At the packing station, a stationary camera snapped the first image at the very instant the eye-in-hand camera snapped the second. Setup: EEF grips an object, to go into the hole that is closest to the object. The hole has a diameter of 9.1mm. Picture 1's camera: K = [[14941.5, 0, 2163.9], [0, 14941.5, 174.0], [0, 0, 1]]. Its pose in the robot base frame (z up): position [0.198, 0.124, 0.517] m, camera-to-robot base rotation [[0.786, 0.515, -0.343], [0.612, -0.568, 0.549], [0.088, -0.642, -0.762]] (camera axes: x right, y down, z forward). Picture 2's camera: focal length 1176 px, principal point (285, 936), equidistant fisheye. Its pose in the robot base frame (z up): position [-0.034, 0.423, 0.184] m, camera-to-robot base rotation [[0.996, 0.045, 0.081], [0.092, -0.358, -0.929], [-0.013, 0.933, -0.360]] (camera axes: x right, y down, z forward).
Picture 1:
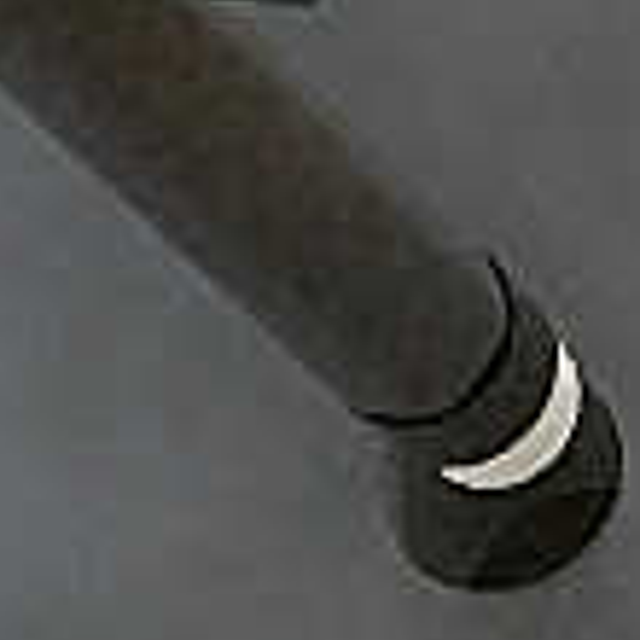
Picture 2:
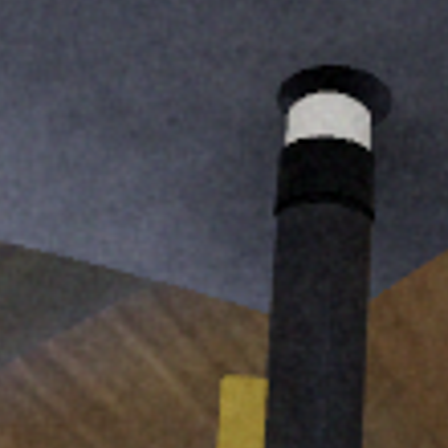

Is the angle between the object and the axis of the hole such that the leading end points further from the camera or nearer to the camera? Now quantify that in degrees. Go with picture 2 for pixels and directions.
6 deg nearer
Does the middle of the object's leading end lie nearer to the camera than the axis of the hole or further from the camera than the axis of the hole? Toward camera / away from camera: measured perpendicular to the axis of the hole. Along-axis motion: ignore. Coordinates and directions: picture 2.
Nearer
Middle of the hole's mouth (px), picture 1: (500, 474)
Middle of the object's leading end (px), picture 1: (502, 411)
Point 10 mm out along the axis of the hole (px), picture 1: (430, 370)
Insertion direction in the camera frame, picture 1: [0.15, 0.38, 0.91]
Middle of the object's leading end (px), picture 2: (329, 108)
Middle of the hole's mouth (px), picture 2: (334, 100)
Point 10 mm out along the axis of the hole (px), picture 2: (330, 197)
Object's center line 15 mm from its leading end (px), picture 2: (320, 272)
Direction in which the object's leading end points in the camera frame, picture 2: [0.05, -0.99, -0.11]
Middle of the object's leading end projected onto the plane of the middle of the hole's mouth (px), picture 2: (330, 88)
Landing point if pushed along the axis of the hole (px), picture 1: (518, 434)
